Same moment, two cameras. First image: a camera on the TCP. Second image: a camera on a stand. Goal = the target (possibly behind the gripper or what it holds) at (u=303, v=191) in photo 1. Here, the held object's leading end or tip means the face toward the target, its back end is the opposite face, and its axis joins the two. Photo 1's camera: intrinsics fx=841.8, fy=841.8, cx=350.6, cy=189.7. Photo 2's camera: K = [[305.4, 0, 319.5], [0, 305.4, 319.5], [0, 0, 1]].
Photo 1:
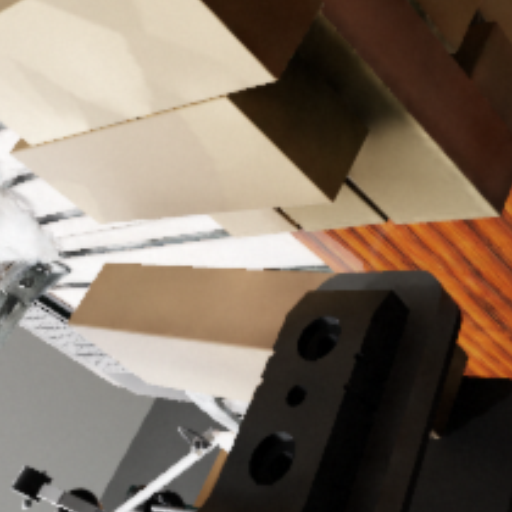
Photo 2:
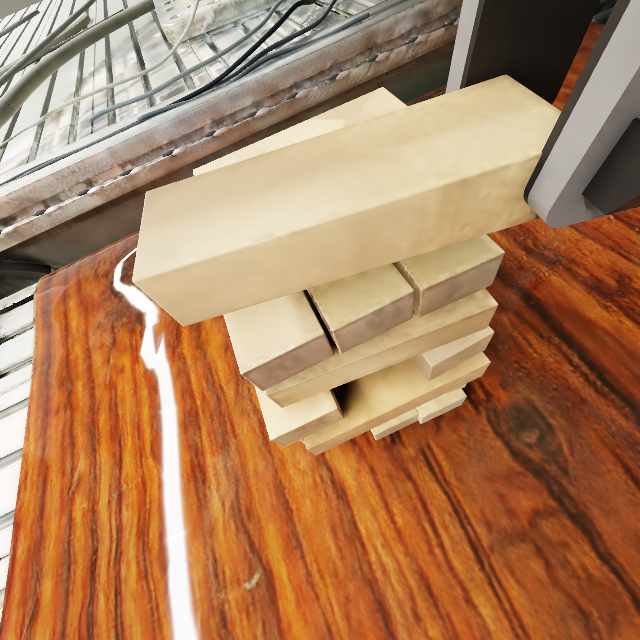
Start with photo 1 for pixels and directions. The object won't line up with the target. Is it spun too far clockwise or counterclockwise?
It's spun 4.6° too far clockwise.

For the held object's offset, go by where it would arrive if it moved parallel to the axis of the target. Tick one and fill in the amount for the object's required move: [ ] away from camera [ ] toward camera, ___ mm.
Toward camera, 2.6 mm

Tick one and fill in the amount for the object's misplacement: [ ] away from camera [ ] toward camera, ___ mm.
Away from camera, 2.6 mm

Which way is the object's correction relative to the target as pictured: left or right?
Left

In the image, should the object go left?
Yes
